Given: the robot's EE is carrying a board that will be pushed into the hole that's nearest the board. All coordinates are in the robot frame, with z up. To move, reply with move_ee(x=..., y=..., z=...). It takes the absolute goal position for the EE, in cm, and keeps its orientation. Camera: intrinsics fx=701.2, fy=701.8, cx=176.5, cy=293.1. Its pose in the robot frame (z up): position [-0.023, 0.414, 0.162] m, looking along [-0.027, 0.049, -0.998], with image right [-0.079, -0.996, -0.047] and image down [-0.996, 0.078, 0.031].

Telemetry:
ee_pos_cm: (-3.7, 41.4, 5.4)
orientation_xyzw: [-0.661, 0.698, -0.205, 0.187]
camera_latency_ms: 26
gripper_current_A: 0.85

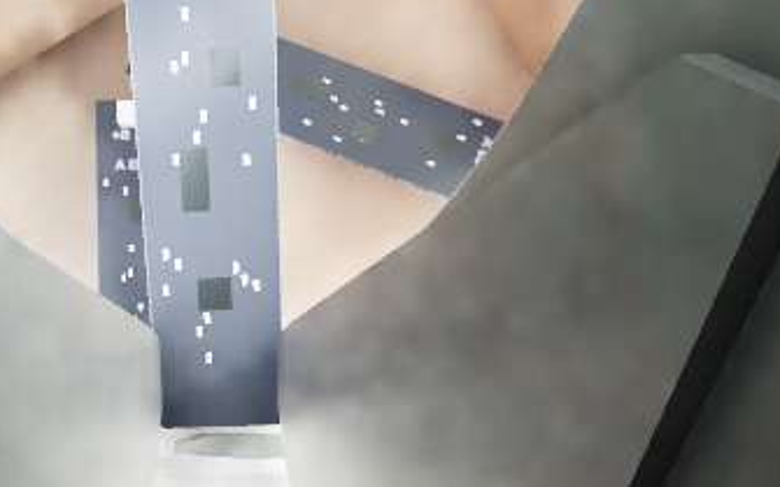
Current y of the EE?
41.4

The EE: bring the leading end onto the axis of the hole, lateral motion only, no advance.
move_ee(x=-3.8, y=40.7, z=5.5)
